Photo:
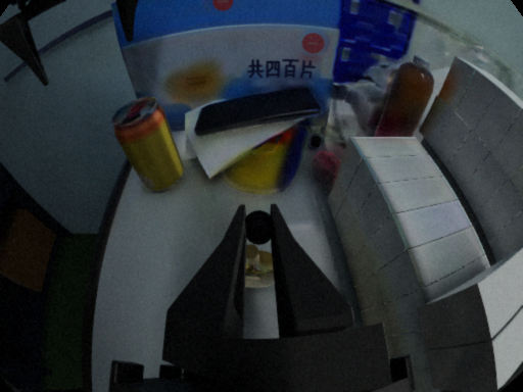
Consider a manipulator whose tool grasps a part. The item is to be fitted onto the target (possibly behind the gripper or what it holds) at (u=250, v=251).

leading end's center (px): (259, 234)
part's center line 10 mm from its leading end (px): (258, 223)
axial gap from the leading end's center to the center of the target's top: 30.3 mm
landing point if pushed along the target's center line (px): (260, 253)
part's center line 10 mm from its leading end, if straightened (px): (258, 226)

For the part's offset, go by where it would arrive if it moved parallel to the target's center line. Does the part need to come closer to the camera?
No.

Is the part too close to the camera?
Yes.

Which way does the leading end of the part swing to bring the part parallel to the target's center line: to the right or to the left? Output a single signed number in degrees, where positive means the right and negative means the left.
1.8

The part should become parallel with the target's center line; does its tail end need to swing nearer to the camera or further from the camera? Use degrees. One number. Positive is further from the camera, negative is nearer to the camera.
-12.2

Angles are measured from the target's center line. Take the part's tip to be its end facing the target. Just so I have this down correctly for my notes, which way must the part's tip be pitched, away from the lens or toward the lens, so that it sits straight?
Away
